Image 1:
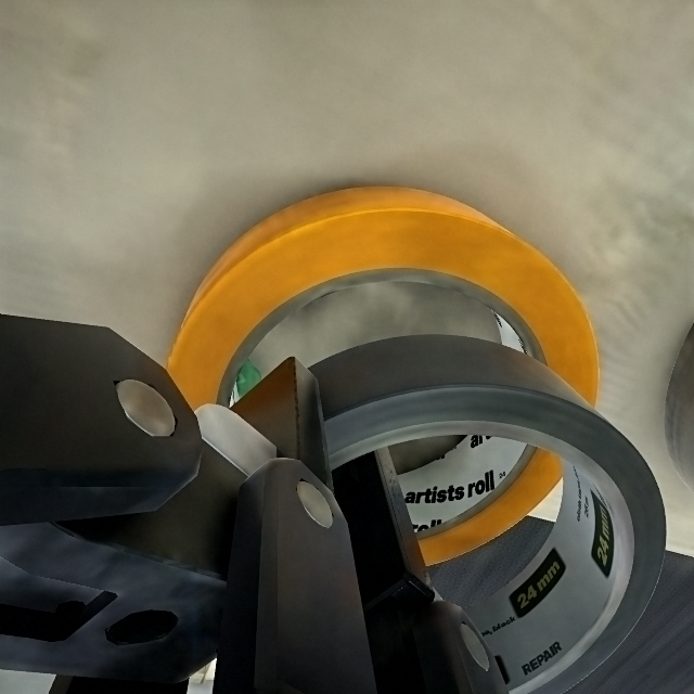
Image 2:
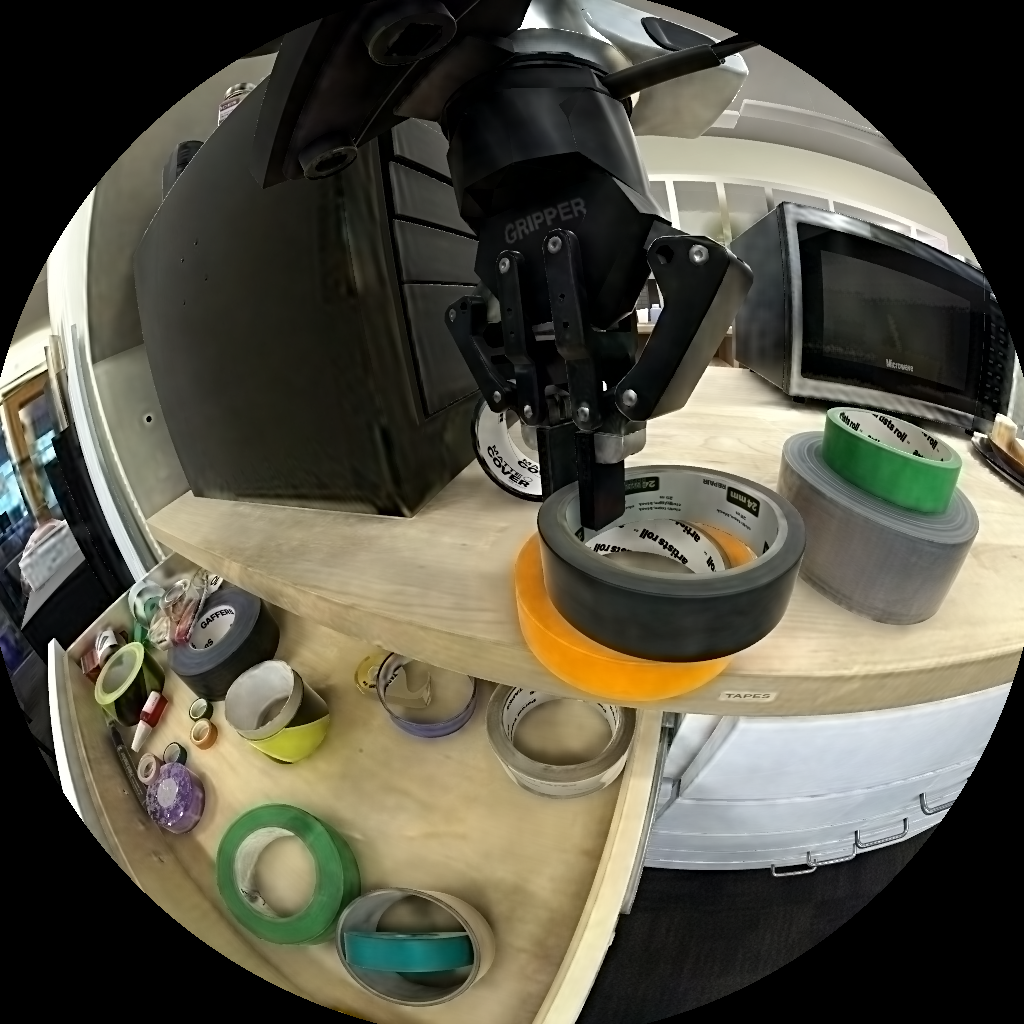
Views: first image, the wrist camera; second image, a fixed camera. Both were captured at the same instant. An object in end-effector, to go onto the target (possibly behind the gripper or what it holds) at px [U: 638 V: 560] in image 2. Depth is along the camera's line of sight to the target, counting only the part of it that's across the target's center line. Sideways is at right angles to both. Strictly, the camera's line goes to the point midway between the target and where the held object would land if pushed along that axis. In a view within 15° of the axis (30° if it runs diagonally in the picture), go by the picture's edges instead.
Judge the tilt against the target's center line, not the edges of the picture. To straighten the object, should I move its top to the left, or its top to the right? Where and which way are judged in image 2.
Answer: Top to the right

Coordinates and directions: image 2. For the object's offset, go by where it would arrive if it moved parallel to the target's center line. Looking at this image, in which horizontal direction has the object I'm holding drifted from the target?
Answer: To the right.

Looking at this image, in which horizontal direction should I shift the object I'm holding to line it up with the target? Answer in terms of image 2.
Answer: To the left.

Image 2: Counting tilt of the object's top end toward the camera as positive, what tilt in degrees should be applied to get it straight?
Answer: 4.6°

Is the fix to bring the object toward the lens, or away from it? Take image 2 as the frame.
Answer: Away from the lens, 14.2 mm.
